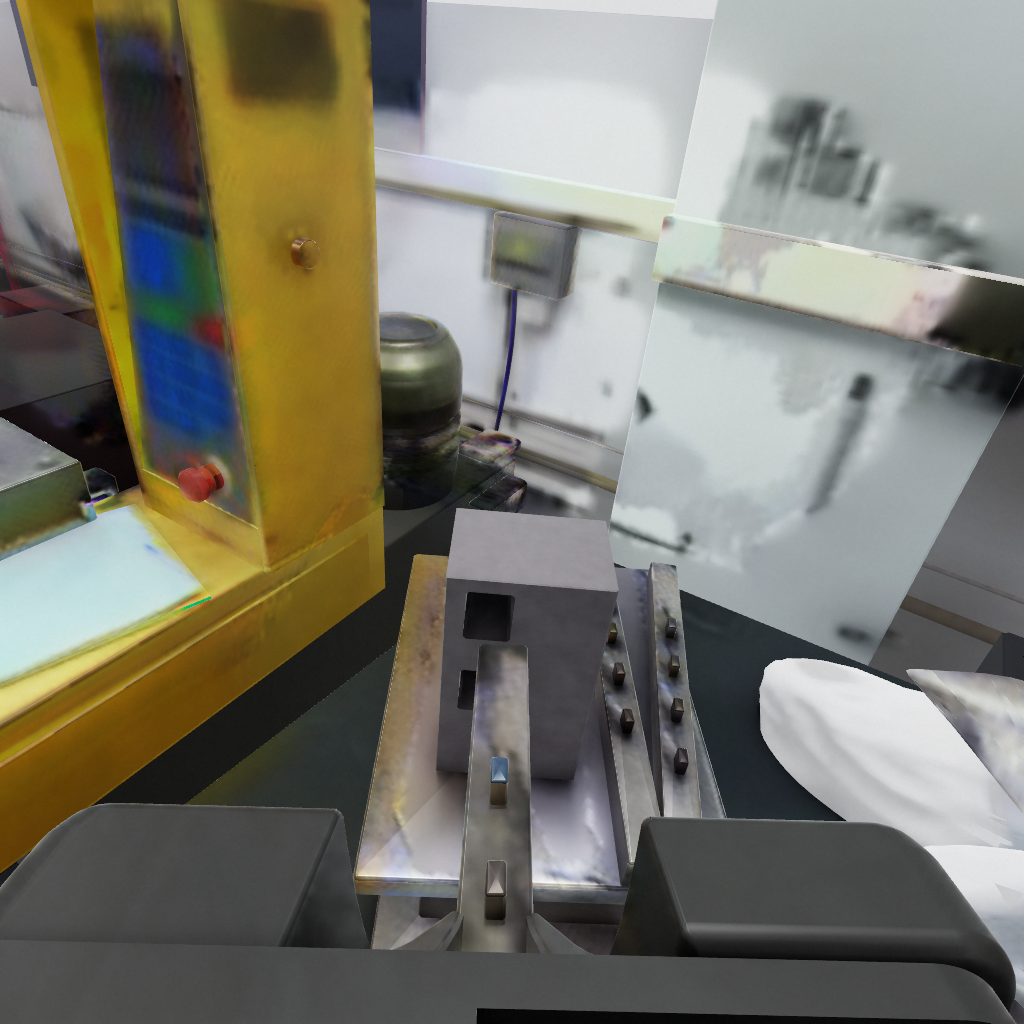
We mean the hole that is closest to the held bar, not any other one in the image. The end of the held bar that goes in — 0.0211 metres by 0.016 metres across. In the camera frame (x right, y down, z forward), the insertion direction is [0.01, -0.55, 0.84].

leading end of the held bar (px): (502, 668)
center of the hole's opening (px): (488, 617)
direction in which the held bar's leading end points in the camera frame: [0.01, -0.45, 0.89]

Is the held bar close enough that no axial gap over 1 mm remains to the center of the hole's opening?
no
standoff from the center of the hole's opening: 24.7 mm
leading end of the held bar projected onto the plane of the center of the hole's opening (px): (504, 617)

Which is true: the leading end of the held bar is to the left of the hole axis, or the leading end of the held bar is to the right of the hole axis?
right

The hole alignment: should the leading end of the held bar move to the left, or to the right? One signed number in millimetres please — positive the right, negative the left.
-5.8

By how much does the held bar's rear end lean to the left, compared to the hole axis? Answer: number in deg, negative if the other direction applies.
0

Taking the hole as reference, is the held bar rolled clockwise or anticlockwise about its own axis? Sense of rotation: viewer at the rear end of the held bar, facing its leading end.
anticlockwise

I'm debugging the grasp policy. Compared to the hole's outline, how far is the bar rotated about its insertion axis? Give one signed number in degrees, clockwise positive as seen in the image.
-4°

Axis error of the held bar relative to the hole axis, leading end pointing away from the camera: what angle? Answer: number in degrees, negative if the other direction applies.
7

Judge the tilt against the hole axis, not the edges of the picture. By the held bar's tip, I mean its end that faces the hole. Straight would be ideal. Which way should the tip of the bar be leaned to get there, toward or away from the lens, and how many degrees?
Toward the lens, 7°
